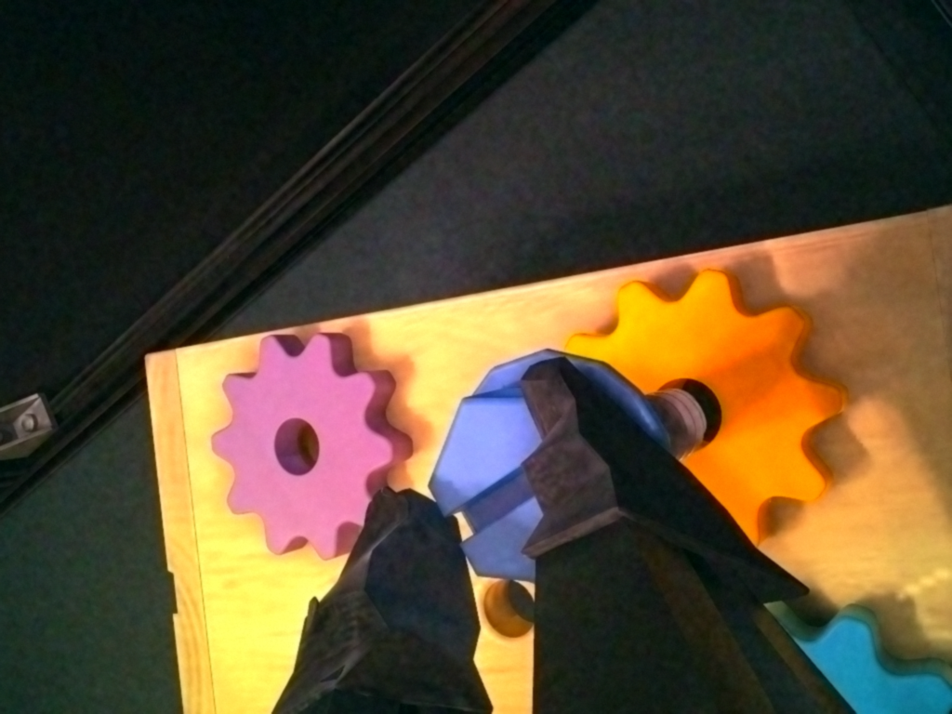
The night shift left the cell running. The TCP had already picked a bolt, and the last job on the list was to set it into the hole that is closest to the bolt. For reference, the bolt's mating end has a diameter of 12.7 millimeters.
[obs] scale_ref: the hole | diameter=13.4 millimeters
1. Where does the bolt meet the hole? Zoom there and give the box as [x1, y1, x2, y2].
[620, 370, 770, 520]
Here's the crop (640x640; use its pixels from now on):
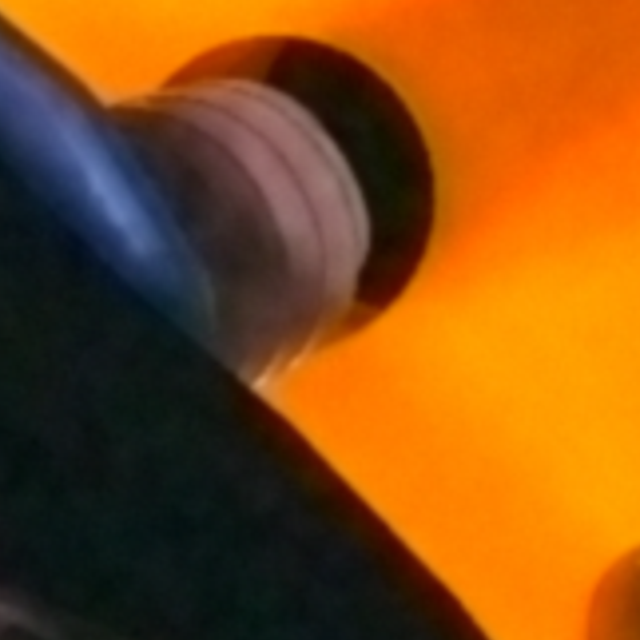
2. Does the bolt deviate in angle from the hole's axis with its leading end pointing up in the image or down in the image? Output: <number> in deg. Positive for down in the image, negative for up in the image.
-3
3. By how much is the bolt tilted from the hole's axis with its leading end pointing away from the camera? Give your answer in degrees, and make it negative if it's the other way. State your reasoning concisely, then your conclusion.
Leading end at [248, 203]
10 mm back along its center line: [159, 239]
If it were straight, that would be at [174, 224]
The difference has a component of 19.5 px away from the camera
At about 23.92 px/mm, that's 19.5 / 23.92 = 0.8 mm
Its back end leans asin(0.8 / 10) = 5° that way, so its leading end points toward the camera
Final answer: -5
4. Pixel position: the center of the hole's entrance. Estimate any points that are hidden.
[276, 191]
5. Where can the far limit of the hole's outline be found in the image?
[130, 232]
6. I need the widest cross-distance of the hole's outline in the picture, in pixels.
318 px
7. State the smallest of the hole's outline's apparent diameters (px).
301 px
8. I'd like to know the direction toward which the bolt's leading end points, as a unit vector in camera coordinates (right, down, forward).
[0.54, -0.09, 0.84]
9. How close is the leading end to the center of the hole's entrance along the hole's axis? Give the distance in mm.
3.6 mm
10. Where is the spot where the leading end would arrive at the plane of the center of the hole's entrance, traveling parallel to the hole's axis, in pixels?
[272, 196]
